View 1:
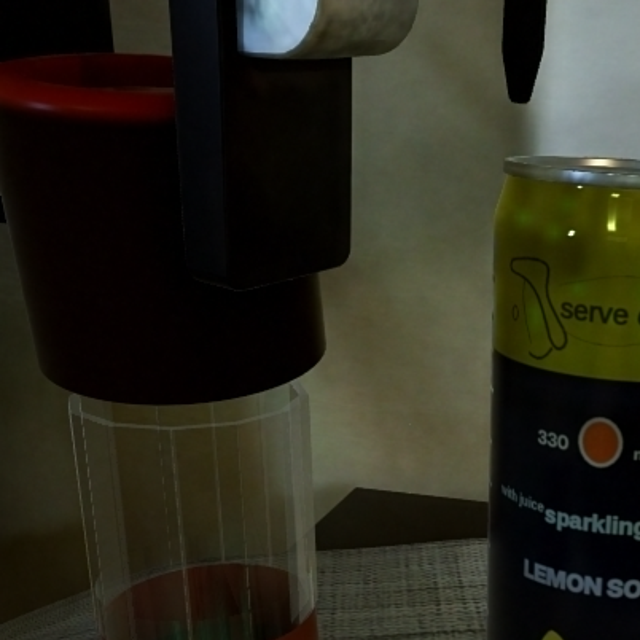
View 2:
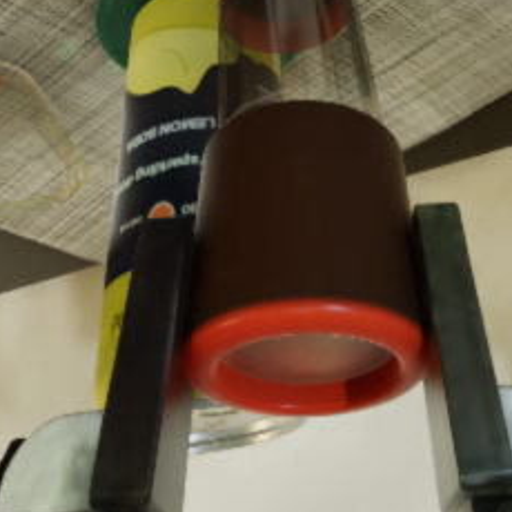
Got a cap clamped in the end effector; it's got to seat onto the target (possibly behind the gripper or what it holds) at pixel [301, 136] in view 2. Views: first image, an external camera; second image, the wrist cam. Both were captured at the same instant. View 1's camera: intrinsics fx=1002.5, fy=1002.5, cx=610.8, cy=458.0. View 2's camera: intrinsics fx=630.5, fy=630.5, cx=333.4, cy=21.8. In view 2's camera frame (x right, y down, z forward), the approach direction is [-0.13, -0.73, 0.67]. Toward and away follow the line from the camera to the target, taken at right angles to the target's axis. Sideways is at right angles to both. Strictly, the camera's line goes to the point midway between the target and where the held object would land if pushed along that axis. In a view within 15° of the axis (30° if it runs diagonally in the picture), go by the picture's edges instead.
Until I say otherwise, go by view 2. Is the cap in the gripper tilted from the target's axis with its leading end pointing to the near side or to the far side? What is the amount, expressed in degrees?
7 degrees to the far side
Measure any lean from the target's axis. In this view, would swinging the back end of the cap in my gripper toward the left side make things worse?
Yes
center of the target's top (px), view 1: (192,395)
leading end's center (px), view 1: (188,349)
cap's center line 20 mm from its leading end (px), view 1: (172,212)
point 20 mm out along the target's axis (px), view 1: (181,259)
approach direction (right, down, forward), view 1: [-0.06, 0.94, 0.33]
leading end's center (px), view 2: (303,166)
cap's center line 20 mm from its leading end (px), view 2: (303,264)
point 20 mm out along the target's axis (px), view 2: (312,230)
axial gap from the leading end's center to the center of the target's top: 7 mm
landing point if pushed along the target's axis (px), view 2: (300,135)
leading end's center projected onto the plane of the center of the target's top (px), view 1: (192,396)
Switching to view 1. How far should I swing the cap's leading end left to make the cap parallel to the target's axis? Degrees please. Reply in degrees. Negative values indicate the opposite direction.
2
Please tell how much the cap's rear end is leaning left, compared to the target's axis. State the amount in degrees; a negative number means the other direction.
2
